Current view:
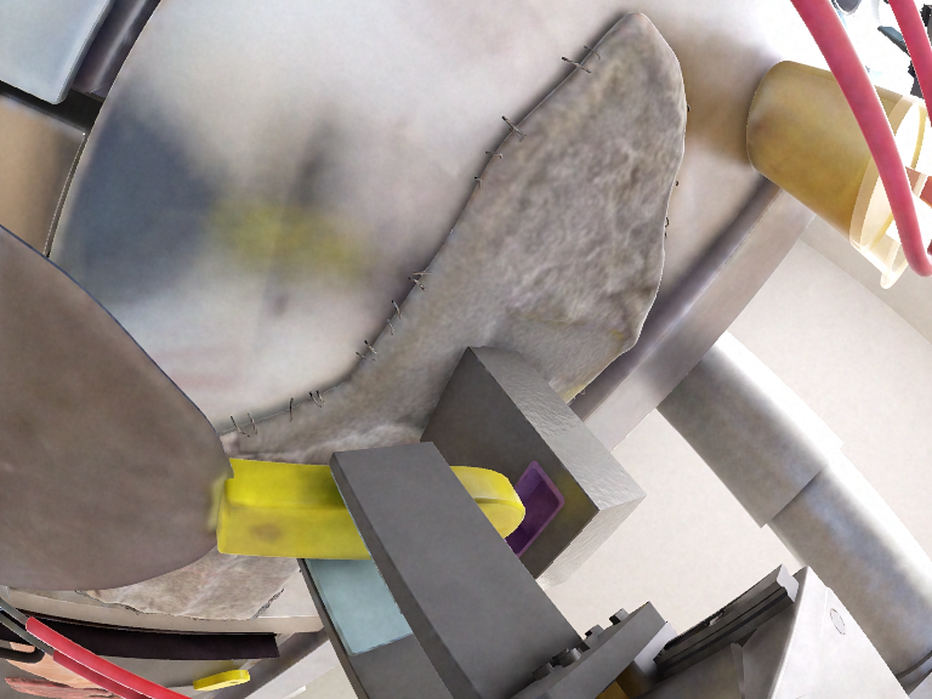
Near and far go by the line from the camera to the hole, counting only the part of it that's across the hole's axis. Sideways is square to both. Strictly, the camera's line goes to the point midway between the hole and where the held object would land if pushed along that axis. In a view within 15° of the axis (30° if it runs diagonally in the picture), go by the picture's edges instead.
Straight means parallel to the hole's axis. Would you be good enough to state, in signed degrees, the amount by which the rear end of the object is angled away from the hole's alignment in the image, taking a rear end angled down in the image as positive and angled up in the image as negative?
-6.0°

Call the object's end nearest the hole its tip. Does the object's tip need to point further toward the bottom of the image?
No

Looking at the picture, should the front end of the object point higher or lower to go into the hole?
higher

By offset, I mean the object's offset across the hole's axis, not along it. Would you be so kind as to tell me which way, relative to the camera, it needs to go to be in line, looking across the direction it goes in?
Away from the camera

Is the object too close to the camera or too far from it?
Too close

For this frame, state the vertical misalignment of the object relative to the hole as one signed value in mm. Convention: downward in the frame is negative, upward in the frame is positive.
+1.2 mm
